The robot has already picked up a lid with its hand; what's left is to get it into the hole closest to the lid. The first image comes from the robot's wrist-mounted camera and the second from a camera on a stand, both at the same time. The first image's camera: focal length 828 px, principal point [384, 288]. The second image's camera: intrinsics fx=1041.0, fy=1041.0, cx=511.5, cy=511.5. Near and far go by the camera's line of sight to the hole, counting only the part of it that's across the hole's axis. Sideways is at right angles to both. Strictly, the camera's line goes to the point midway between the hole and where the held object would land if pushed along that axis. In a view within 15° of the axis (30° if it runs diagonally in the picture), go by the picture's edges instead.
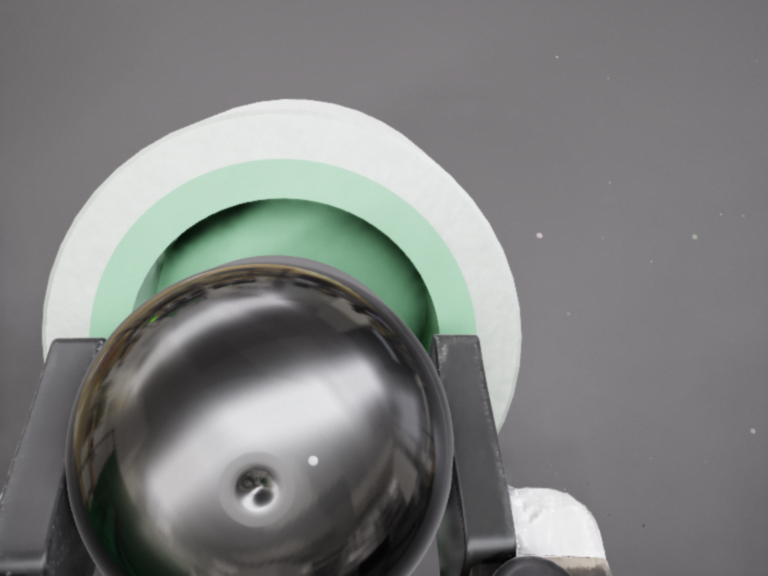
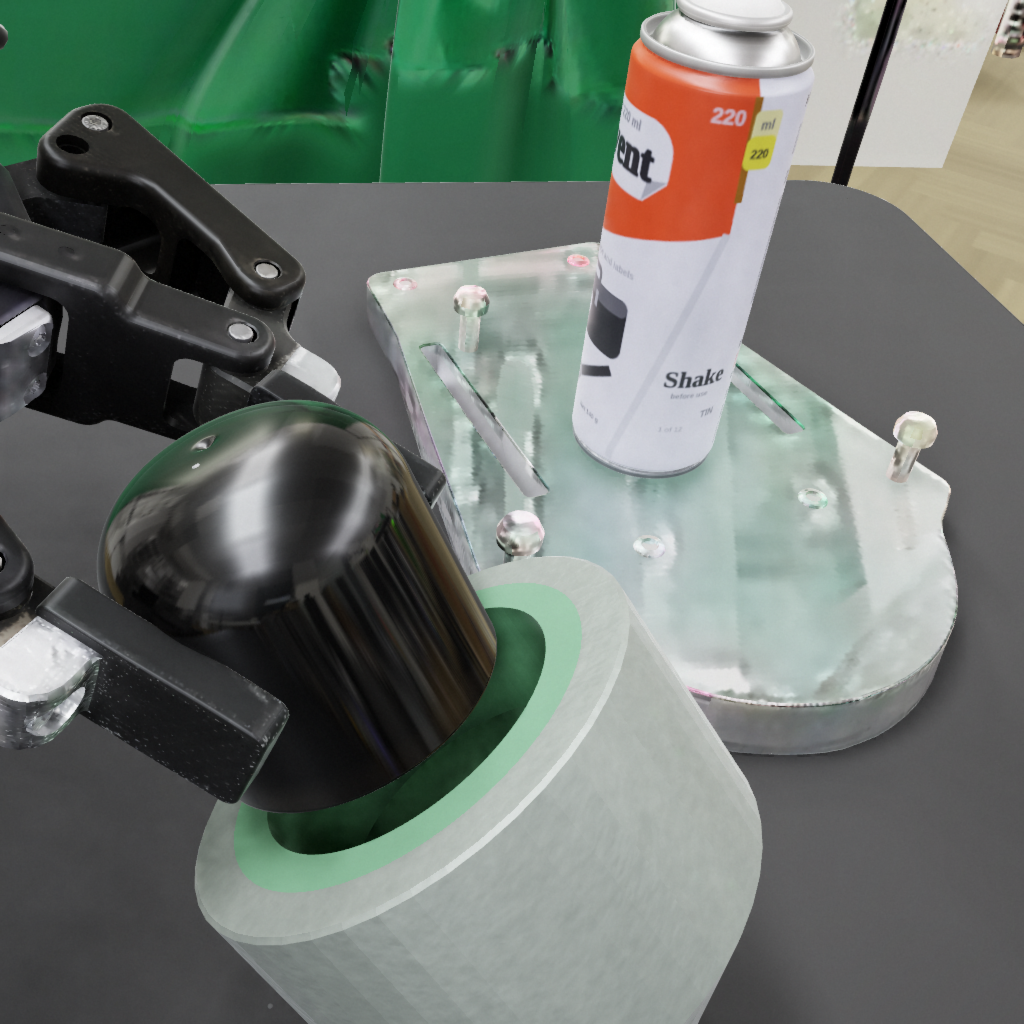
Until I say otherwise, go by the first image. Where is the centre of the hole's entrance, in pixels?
[286, 352]
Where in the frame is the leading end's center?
[275, 404]
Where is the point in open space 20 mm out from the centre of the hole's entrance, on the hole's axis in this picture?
[279, 393]
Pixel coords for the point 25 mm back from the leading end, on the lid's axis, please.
[268, 435]
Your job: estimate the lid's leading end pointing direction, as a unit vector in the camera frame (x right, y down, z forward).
[-0.09, -0.05, 0.99]
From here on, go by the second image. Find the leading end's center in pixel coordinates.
[357, 692]
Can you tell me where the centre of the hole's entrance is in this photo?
[403, 719]
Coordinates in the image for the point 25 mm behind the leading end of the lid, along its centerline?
[291, 584]
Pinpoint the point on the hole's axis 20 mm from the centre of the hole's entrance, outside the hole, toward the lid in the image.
[336, 634]
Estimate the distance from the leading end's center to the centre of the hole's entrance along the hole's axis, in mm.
6.5
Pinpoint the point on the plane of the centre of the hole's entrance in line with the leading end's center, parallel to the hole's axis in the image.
[378, 718]
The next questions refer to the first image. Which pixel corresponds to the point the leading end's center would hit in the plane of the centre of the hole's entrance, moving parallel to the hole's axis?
[277, 390]
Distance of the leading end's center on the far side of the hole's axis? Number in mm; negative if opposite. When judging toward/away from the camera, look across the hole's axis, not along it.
7.7
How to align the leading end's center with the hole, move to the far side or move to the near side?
near side
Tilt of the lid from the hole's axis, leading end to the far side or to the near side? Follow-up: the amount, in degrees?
12° to the far side
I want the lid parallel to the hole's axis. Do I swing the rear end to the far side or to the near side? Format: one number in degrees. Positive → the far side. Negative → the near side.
12
